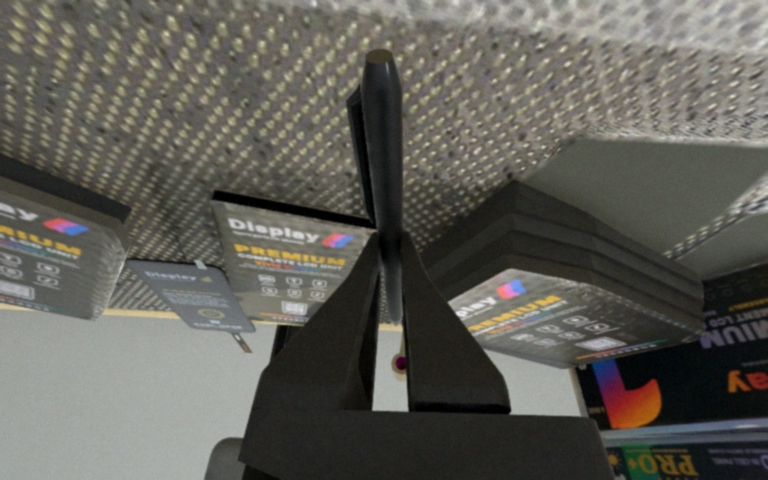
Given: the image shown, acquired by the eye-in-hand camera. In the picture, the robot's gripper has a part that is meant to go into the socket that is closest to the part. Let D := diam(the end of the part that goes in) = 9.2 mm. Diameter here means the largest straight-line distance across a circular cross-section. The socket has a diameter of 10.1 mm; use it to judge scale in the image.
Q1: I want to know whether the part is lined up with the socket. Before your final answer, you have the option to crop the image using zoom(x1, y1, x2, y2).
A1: zoom(350, 280, 450, 380)
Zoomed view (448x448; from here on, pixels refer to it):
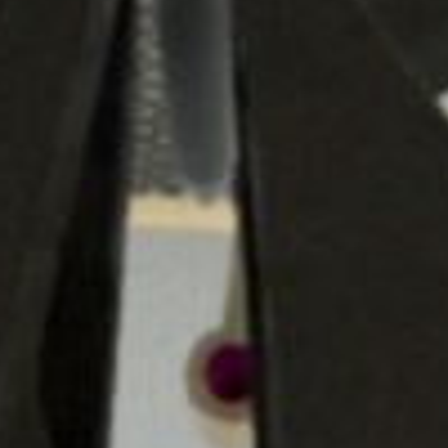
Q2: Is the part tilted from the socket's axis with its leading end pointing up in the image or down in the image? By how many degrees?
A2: up, 1 degree
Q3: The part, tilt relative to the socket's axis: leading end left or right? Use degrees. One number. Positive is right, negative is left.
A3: -1
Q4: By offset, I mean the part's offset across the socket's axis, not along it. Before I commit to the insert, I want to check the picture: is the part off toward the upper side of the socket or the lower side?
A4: It's off toward the upper side in the picture.
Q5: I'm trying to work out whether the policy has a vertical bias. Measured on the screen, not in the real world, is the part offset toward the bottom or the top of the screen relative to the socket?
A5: Top
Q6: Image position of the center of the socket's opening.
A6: [232, 373]
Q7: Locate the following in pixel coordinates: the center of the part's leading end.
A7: [206, 203]
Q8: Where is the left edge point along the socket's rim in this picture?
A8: [206, 373]
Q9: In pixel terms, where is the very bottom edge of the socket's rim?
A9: [233, 400]
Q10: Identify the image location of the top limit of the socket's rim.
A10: [232, 346]
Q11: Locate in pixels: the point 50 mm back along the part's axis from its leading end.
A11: [198, 64]
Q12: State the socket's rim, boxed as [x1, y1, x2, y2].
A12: [206, 346, 259, 400]
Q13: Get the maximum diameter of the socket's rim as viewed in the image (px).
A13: 54 px
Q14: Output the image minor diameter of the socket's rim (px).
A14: 51 px
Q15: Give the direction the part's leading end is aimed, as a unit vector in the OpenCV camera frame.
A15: [0.05, 0.54, 0.84]
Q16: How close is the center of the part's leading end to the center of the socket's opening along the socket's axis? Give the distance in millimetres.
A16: Can't tell exactly from nearly end-on: about 68 to 100 mm. A side view would settle it.
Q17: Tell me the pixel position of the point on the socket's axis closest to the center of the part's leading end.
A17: [221, 218]
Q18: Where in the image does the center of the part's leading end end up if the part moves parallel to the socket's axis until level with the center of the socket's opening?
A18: [221, 361]
